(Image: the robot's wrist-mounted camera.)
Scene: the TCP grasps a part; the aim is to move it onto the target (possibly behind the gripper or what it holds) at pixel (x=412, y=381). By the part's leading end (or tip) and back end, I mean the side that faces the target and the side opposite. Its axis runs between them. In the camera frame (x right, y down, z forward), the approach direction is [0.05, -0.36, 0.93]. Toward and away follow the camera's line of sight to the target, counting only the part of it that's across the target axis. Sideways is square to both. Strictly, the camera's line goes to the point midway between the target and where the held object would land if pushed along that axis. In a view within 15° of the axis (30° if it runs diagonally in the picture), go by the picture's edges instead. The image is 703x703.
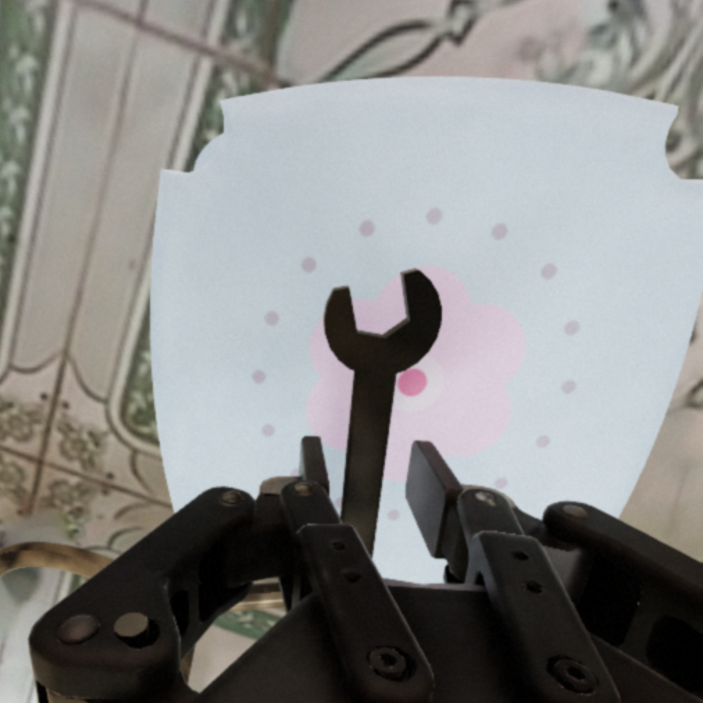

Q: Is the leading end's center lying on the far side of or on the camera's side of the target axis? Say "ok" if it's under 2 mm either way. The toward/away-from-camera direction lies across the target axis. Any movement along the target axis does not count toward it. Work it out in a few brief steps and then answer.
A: Leading end at (364, 476), target at (412, 381)
Gap along the axis ≈ 36.5 mm
Pushed straight on, it lands at (351, 435)
Its miss has a component of 21.5 px away from the camera
Scale that way ≈ 2.28 px/mm
Offset = 21.5 / 2.28 = 9.4 mm
Answer: Far side
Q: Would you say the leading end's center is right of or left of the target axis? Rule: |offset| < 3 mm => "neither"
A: Left
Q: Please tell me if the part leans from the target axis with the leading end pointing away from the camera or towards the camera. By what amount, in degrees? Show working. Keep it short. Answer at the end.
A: Leading end at (364, 476)
10 mm back along its center line: (368, 492)
If it were straight, that would be at (368, 491)
The difference has a component of 0.9 px away from the camera
At about 2.71 px/mm, that's 0.9 / 2.71 = 0.3 mm
Its back end leans asin(0.3 / 10) = 2° that way, so its leading end points towards the camera
Answer: 2° towards
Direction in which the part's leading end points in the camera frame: [0.06, -0.40, 0.92]
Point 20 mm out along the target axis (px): (425, 397)
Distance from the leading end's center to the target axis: 32.7 mm
